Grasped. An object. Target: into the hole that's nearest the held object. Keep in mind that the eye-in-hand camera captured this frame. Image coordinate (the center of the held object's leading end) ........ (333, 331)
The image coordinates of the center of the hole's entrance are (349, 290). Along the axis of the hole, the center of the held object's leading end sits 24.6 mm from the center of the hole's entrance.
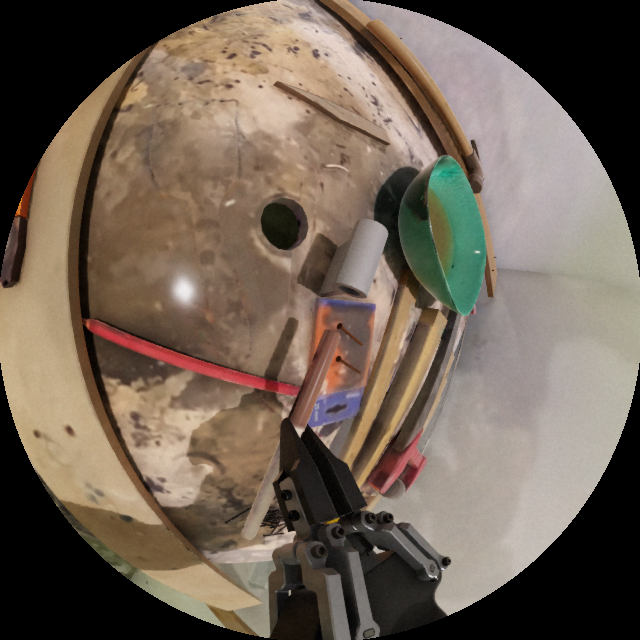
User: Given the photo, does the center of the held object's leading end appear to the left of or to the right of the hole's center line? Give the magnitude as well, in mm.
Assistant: 0.3 mm left

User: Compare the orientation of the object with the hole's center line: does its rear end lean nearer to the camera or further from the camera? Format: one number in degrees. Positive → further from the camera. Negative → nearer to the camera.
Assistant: -4

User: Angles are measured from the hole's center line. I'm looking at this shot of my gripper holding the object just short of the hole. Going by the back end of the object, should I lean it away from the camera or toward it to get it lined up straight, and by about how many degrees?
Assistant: Away from the camera, 4°

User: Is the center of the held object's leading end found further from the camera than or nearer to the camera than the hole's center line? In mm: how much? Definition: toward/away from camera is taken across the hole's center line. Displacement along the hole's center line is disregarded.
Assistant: Can't tell exactly from this view: probably between 7.0 mm nearer and 3.0 mm further. A closer look or another angle would help.
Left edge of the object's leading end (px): (324, 328)
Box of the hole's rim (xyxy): [338, 286, 359, 295]
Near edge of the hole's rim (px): (350, 288)
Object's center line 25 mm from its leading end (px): (316, 373)
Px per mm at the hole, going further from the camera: 0.4
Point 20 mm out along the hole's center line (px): (336, 323)
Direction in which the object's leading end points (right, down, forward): [0.37, -0.92, 0.16]
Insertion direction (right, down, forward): [0.36, -0.93, 0.09]
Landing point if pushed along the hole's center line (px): (348, 290)
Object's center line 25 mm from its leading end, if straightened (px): (316, 373)
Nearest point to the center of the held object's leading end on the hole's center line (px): (333, 331)
